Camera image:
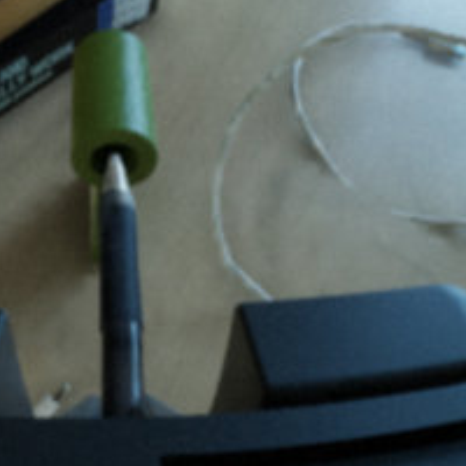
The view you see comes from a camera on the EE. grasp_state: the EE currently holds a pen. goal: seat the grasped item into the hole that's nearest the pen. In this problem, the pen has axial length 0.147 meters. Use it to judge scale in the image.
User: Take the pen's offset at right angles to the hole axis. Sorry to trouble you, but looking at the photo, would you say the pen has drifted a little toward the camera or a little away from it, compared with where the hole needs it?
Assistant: toward

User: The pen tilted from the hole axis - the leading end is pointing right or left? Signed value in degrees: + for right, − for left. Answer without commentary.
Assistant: 1

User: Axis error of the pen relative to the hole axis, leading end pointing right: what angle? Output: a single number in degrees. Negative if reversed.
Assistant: 1

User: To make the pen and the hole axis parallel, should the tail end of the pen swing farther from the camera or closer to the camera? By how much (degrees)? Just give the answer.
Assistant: closer, 2°
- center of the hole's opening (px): (114, 160)
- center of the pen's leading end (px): (114, 156)
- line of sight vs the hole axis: 47°
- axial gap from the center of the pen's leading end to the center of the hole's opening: 7.8 mm
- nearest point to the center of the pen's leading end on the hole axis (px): (115, 179)
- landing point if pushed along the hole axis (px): (114, 138)
